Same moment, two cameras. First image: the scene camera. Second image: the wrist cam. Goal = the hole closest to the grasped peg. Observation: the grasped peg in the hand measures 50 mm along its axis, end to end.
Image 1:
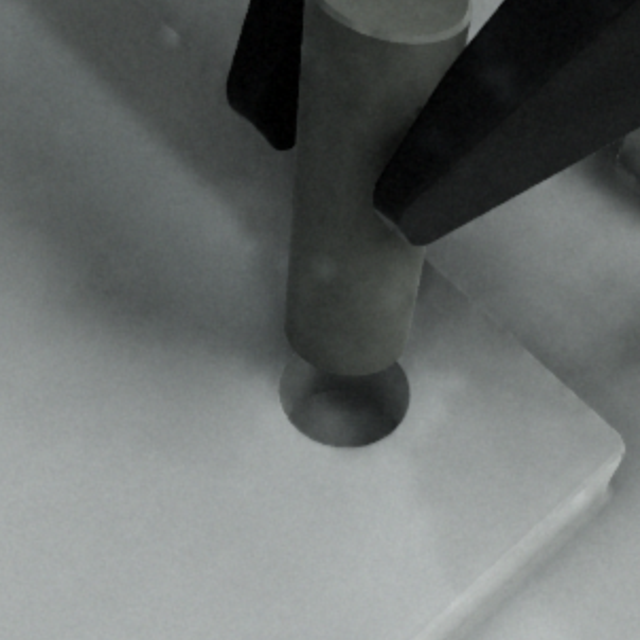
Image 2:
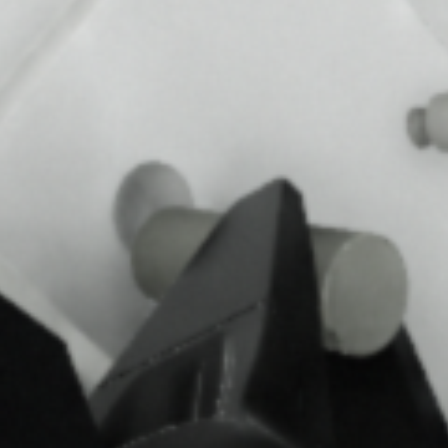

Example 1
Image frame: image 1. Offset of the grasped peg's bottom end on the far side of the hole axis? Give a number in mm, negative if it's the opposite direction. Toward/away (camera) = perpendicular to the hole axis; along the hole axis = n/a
7

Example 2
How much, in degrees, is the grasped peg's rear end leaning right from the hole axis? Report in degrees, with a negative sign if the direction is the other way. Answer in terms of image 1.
3

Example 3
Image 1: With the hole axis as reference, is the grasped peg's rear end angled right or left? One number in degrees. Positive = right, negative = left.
3

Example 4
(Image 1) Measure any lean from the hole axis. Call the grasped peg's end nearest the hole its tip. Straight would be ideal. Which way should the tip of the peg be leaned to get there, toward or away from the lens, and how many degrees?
Away from the lens, 8°

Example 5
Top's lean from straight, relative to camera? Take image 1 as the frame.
8° away from the camera.
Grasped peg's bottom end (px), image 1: (346,331)
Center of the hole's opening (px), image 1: (345,390)
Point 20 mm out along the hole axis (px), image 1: (350,301)
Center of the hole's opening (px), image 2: (155,211)
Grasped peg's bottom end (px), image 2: (170,254)
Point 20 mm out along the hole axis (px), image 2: (226,201)
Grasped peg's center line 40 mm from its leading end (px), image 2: (323,285)
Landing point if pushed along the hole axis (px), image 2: (160,255)
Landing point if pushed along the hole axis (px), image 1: (346,343)

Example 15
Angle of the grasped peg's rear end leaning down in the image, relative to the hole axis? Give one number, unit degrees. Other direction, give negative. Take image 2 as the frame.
8
